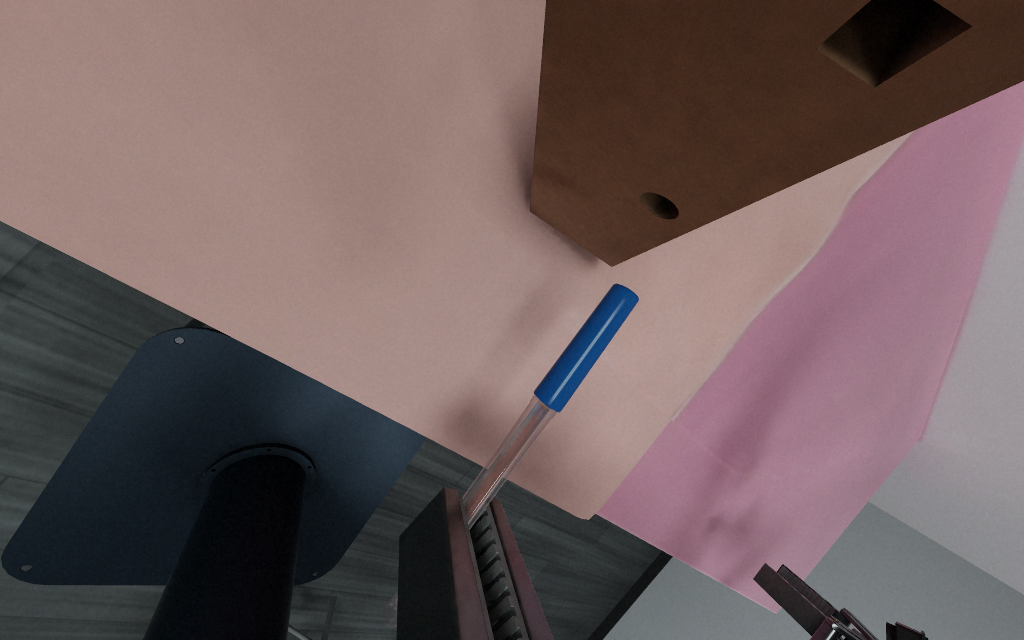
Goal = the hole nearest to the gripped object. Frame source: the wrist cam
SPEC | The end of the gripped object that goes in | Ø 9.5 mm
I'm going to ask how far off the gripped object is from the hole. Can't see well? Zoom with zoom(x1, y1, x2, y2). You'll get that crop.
zoom(520, 140, 800, 420)
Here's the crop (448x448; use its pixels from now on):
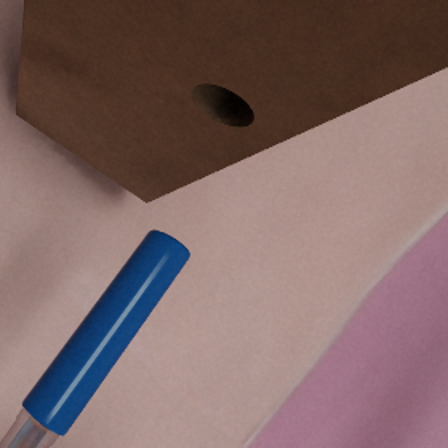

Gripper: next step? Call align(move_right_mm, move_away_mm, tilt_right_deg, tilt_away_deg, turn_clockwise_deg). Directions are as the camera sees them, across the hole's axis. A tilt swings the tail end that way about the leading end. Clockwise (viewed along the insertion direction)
align(-6.2, -7.4, 1, 1, 0)
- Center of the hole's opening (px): (221, 106)
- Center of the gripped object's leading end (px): (171, 241)
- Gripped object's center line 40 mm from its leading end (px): (45, 415)
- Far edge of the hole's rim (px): (213, 119)
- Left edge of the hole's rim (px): (191, 89)
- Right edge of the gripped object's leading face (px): (192, 254)
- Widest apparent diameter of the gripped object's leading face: 49 px
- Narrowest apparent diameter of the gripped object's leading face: 11 px
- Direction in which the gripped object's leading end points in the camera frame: [0.58, -0.82, -0.04]
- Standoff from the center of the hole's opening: 22.2 mm
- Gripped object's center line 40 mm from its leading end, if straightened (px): (48, 417)
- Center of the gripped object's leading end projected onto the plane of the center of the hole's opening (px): (242, 139)
